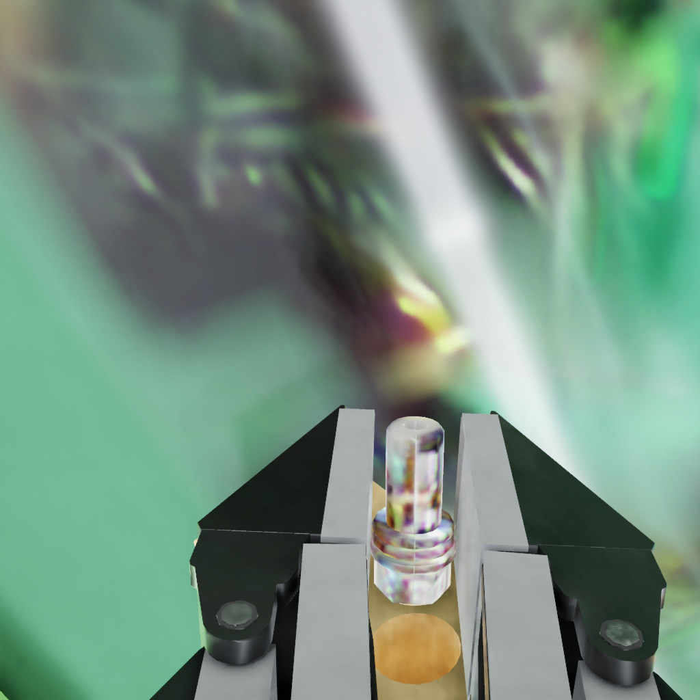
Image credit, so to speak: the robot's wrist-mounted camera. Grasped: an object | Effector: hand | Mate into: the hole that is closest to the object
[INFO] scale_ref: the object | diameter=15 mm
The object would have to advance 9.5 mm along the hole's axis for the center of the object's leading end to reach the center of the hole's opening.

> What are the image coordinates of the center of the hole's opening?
x=414, y=646

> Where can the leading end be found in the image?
x=412, y=587

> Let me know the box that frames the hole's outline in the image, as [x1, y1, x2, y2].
[369, 612, 460, 684]

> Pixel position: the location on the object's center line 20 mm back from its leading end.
x=414, y=485

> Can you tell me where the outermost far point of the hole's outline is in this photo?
x=412, y=613

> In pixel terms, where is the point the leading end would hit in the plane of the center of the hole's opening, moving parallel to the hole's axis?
x=415, y=627

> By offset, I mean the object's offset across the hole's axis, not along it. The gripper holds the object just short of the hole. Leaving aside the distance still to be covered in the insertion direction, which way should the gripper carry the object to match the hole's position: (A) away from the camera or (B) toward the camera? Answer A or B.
B

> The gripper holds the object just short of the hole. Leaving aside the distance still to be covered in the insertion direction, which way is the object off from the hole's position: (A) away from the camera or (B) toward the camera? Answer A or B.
A

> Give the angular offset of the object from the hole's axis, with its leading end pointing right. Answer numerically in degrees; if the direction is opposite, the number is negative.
-5

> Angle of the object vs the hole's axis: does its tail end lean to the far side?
Yes
